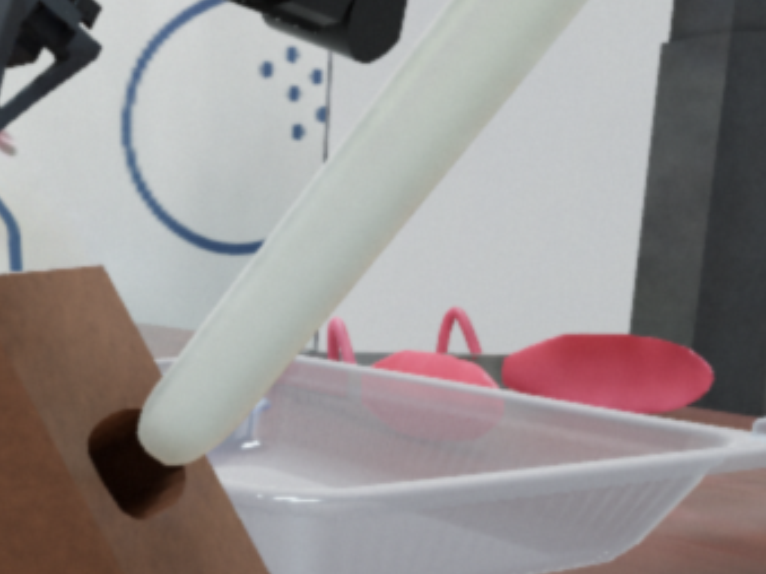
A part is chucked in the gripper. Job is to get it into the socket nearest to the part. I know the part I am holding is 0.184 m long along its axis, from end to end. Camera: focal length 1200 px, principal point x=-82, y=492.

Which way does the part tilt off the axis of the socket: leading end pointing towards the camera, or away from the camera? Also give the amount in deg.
2 degrees away

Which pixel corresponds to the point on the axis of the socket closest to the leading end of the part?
x=166, y=448

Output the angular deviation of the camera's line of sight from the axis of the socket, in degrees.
67

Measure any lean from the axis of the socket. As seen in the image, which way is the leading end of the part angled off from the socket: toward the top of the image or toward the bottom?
bottom

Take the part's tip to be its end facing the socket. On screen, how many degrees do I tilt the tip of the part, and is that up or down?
23°, up

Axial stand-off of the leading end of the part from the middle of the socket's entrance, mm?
3.1 mm

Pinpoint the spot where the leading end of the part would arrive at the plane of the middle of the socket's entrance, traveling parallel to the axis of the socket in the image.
x=134, y=467

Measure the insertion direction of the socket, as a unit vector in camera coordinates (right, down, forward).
[-0.73, 0.42, 0.54]

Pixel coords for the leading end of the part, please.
x=160, y=453

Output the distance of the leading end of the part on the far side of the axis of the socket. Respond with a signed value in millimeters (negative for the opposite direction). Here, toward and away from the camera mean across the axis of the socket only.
-1.9

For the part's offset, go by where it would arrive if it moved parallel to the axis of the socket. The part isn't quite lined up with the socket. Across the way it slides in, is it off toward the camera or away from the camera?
toward

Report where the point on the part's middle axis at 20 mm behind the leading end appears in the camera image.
x=286, y=290

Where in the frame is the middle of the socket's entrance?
x=140, y=462
